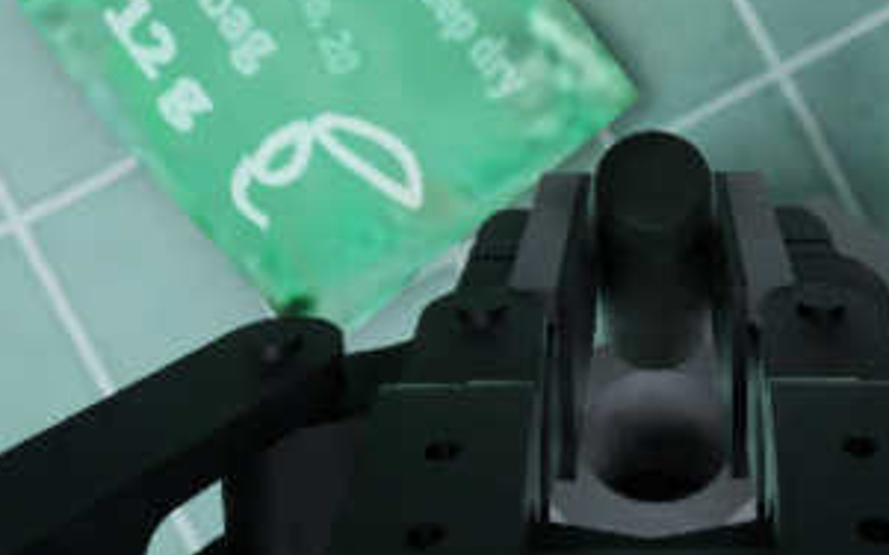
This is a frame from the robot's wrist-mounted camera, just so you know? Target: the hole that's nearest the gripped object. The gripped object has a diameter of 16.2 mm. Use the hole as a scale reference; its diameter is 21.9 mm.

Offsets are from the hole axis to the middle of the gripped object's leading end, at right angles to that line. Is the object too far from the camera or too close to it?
Too far from the camera, by 10 mm.
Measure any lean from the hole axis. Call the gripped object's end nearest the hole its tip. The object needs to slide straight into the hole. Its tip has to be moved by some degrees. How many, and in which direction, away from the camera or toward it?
19 degrees, toward the camera.
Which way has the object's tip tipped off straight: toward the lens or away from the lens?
Away from the lens, by 19°.
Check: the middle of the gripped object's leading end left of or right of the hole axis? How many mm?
0 mm
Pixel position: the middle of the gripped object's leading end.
[655, 315]
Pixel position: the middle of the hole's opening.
[656, 432]
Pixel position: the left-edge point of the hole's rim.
[580, 433]
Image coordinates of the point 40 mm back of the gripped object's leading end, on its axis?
[652, 185]
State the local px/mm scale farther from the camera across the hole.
6.0
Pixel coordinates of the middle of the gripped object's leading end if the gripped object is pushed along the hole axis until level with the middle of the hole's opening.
[655, 374]
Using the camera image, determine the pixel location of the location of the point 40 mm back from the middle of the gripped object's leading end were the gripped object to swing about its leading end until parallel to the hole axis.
[653, 101]
